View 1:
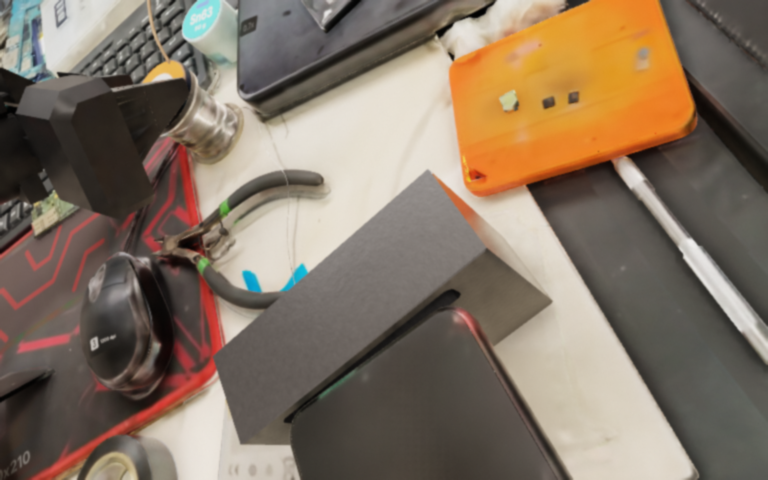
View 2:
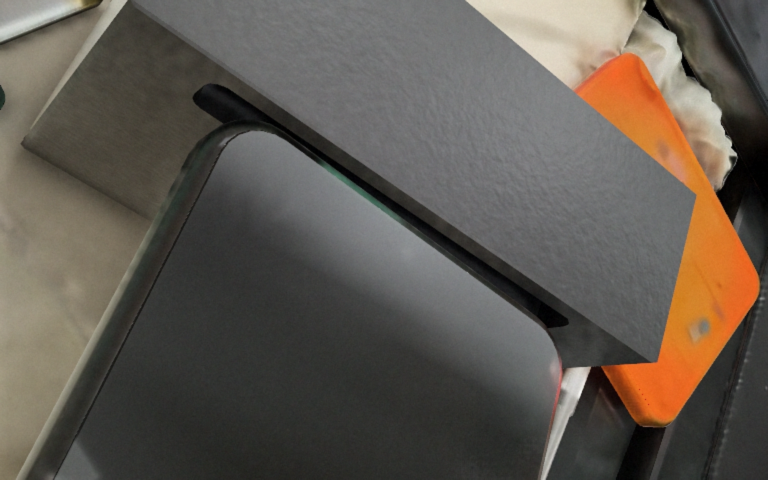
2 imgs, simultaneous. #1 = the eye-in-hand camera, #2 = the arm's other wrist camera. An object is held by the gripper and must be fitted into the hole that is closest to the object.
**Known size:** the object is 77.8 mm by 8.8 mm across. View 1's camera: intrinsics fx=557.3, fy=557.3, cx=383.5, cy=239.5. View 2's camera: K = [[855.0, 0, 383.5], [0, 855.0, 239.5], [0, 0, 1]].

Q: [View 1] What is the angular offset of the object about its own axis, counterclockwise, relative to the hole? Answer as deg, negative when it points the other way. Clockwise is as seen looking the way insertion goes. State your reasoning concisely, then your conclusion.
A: Across its leading end, its midline runs from [297, 414] to [449, 304]
Matched to the hole, that would run from [300, 415] to [448, 303]
So it's rolled about 2° clockwise
Final answer: -2
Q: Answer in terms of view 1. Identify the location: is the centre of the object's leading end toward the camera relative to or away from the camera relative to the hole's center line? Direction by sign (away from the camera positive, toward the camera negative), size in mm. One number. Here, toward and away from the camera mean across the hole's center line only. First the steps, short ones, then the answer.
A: View 1: leading end at [370, 361], hole at [369, 360]
View 2: leading end at [410, 234], hole at [397, 221]
Let g be the gap along the axis, d the offset away from view 1's camera, and s the offset to the right in view 1
s ≈ 0.4 mm
In view 1 it looks 0.8 mm out along the axis: 0.92 g + 0.4 d = 0.8
In view 2 it looks 2.8 mm across the axis (right is positive): -0.78 d + 0.63 s = 2.8
Solving: g = 2.3 mm, d = -3.3 mm
Final answer: -3.3
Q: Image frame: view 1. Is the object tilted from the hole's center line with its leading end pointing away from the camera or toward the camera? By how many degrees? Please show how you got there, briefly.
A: If it were straight, the object would be seen about 67° from end-on
It's seen about 62° from end-on
Its back end leans 67 - 62 = 5° toward the camera, so its leading end points away from the camera
Final answer: Away, 5 degrees
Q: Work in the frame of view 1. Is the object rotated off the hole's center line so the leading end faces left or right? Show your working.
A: Leading end at [370, 361]
30 mm back along its center line: [405, 441]
If it were straight, that would be at [411, 441]
The difference has a component of 5.6 px left
At about 3.24 px/mm, that's 5.6 / 3.24 = 1.7 mm
Its back end leans asin(1.7 / 30) = 3° that way, so its leading end points right
Final answer: Right
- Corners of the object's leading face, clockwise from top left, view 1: [290, 413], [444, 300], [455, 307], [304, 416]
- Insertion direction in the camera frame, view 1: [-0.43, -0.71, 0.55]
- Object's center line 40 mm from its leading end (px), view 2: [332, 458]
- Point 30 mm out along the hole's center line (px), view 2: [333, 381]
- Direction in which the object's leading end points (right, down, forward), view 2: [0.30, -0.82, 0.49]
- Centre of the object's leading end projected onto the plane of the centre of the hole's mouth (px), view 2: [414, 223]
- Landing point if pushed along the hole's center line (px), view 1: [368, 356]
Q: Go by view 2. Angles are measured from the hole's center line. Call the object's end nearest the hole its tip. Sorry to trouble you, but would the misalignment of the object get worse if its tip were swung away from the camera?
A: Yes
